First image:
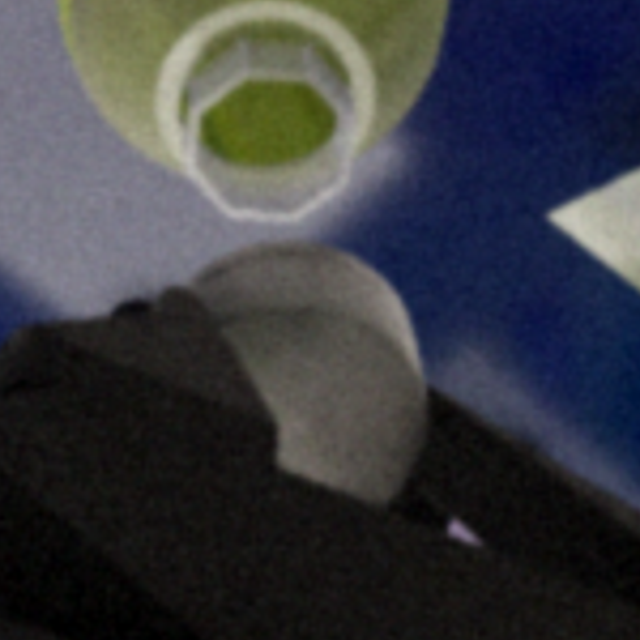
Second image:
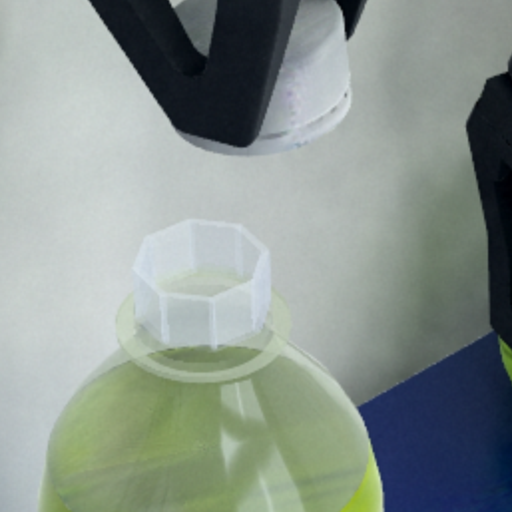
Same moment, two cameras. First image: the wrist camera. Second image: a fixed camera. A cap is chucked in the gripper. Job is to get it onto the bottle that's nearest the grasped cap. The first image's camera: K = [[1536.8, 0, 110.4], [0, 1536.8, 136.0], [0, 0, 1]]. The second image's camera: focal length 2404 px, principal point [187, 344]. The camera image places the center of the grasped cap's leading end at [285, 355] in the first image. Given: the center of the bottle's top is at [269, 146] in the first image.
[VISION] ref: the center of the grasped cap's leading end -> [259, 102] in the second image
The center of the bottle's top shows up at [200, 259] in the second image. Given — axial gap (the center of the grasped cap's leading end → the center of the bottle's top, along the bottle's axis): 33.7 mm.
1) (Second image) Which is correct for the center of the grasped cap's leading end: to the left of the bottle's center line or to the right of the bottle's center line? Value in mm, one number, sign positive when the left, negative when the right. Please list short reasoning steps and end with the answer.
Leading end at [259, 102], bottle at [200, 259]
Gap along the axis ≈ 33.7 mm
Pushed straight on, it lands at [264, 260]
Its miss has a component of 64.4 px to the right
Scale that way ≈ 5.64 px/mm
Offset = 64.4 / 5.64 = 11.4 mm
=> -11.4
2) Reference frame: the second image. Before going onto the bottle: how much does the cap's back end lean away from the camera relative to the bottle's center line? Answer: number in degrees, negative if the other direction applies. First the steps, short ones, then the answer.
If it were straight, the cap would be seen about 56° from end-on
It's seen about 56° from end-on
Its back end leans 56 - 56 = 0°
=> 0
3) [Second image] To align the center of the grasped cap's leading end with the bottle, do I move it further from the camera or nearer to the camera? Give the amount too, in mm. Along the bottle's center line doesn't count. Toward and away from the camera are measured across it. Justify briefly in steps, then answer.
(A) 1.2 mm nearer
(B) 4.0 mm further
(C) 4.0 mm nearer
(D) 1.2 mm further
The second image: leading end at [259, 102], bottle at [200, 259]
The first image: leading end at [285, 355], bottle at [269, 146]
Let g be the gap along the axis, d the offset away from the second image's camera, and s the offset to the right in the second image
s ≈ 11.4 mm
In the second image it looks 25.8 mm out along the axis: 0.79 g + 0.61 d - 0.01 s = 25.8
In the first image it looks -0.5 mm across the axis (right is positive): 1.0 d + 0.06 s = -0.5
Solving: g = 33.7 mm, d = -1.2 mm
=> D
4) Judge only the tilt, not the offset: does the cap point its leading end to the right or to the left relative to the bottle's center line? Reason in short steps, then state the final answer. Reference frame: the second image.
Leading end at [259, 102]
10 mm back along its center line: [253, 52]
If it were straight, that would be at [258, 52]
The difference has a component of 4.4 px to the left
At about 6.04 px/mm, that's 4.4 / 6.04 = 0.7 mm
Its back end leans asin(0.7 / 10) = 4° that way, so its leading end points to the right
=> Right
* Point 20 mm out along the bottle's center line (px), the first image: [276, 217]
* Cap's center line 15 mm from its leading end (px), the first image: [292, 422]
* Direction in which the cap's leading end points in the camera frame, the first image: [0.06, -0.37, 0.93]
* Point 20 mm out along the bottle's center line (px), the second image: [195, 168]
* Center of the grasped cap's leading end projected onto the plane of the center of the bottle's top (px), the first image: [273, 219]
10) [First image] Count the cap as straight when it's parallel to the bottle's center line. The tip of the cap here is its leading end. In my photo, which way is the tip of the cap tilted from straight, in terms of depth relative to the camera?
Away from the camera
